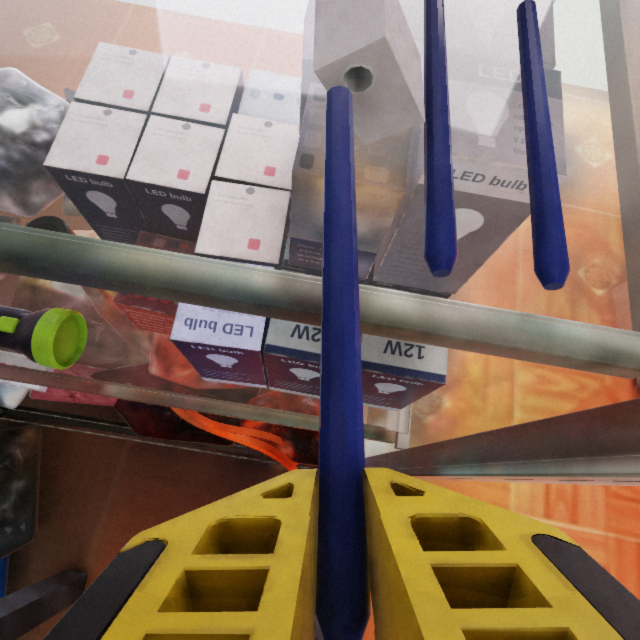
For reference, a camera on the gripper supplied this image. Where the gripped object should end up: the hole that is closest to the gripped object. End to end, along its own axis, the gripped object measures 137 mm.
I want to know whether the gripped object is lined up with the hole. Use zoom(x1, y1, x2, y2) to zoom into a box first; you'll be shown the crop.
zoom(260, 0, 460, 200)
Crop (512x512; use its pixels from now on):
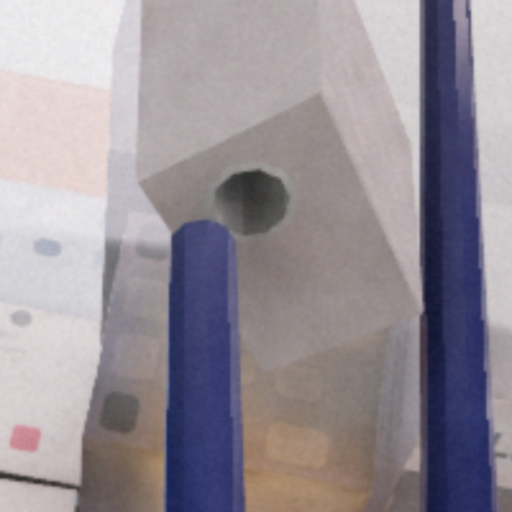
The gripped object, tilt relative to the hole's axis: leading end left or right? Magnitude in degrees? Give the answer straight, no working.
Left, 1 degree
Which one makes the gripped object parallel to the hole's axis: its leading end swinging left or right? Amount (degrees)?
Right, 1 degree
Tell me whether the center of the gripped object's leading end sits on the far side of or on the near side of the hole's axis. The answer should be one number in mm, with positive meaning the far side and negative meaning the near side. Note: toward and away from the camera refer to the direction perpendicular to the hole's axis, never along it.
-3.7
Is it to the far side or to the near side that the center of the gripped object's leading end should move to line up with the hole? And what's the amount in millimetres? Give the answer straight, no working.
Far side, 3.7 mm
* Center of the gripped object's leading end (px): (201, 248)
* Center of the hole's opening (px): (250, 203)
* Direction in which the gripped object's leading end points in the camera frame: [0.01, -0.94, 0.35]
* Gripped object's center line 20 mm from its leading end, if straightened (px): (200, 387)
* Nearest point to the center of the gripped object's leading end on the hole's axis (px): (251, 271)
